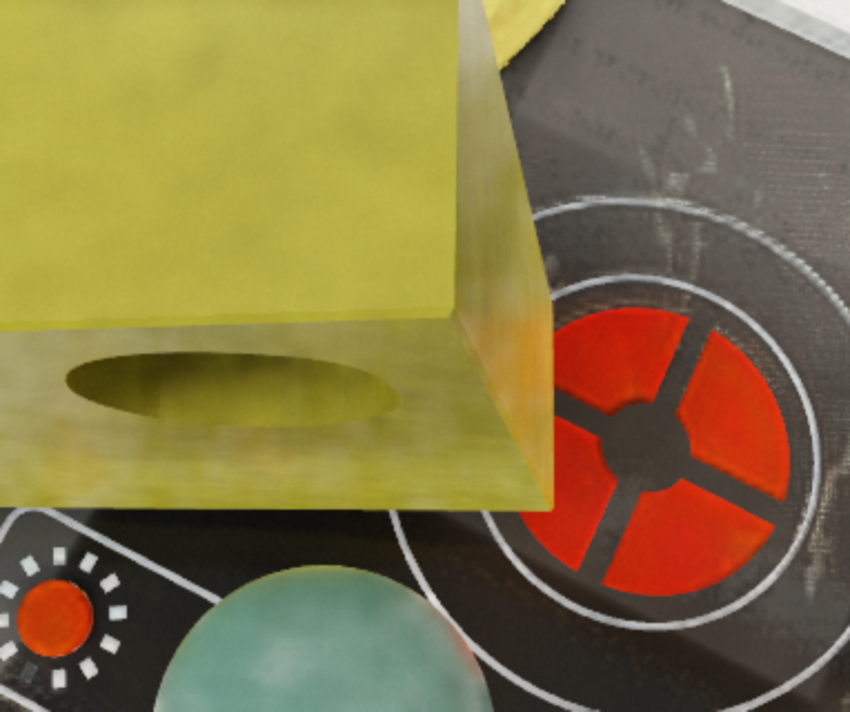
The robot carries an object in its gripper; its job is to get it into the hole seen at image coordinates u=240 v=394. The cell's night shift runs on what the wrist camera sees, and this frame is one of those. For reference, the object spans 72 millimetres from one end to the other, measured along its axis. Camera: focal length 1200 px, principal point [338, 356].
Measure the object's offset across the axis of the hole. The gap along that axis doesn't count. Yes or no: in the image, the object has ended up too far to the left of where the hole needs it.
No
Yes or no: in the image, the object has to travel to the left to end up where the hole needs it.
Yes
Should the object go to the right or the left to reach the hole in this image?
The left
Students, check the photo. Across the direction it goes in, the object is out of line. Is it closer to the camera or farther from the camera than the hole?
Closer
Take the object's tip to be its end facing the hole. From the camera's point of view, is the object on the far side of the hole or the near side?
The near side
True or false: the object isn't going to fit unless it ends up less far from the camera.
False
